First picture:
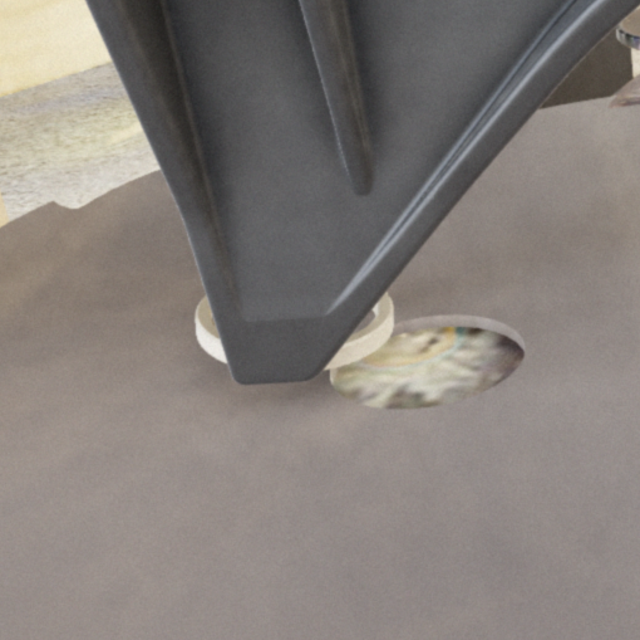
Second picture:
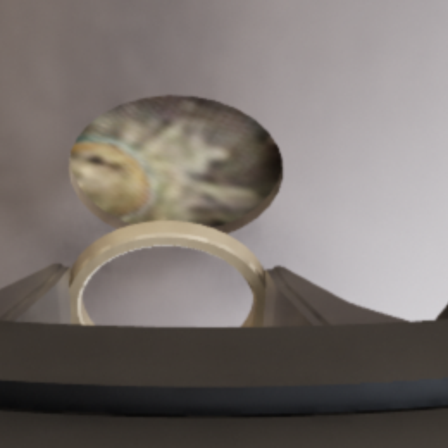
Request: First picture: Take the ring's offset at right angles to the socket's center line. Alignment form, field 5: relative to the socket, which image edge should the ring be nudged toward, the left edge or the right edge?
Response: Right edge
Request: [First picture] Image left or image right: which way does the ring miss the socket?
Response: Image left
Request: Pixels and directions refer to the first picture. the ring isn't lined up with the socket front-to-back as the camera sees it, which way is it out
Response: back, away from the camera
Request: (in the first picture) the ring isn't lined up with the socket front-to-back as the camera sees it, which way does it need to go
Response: forward, toward the camera
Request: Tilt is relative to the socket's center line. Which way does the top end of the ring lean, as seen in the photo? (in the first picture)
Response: Right
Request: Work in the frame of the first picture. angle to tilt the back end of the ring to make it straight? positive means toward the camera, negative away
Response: -3°
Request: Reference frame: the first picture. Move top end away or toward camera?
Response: away
